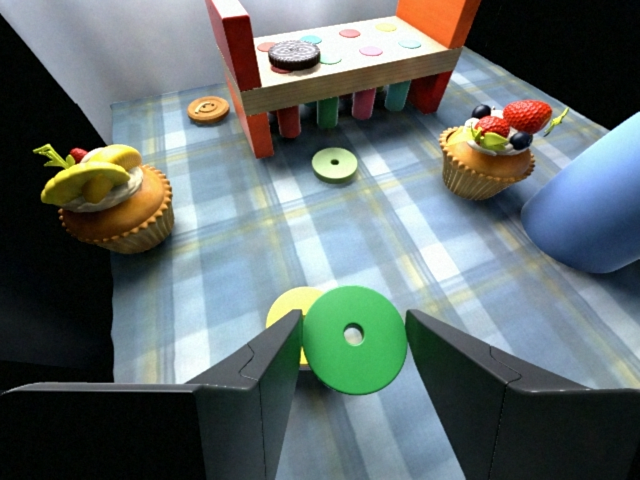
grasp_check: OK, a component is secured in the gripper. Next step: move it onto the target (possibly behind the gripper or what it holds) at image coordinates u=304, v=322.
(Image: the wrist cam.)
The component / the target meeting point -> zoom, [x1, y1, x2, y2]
[230, 150, 560, 480]
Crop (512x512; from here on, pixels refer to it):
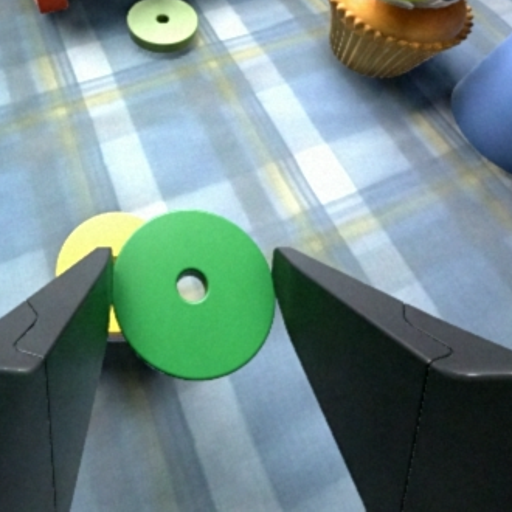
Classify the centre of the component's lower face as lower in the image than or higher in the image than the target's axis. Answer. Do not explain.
Lower
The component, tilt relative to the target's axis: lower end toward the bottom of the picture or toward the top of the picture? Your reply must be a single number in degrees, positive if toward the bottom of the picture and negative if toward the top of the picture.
0
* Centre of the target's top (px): [115, 267]
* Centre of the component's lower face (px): [189, 291]
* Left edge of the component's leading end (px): [112, 291]
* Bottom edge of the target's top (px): [113, 333]
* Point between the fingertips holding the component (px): [185, 265]
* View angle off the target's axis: 15°
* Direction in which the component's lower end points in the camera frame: [0.02, 0.54, 0.84]
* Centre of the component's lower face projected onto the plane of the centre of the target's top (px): [179, 311]
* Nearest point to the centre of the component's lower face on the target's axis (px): [111, 239]
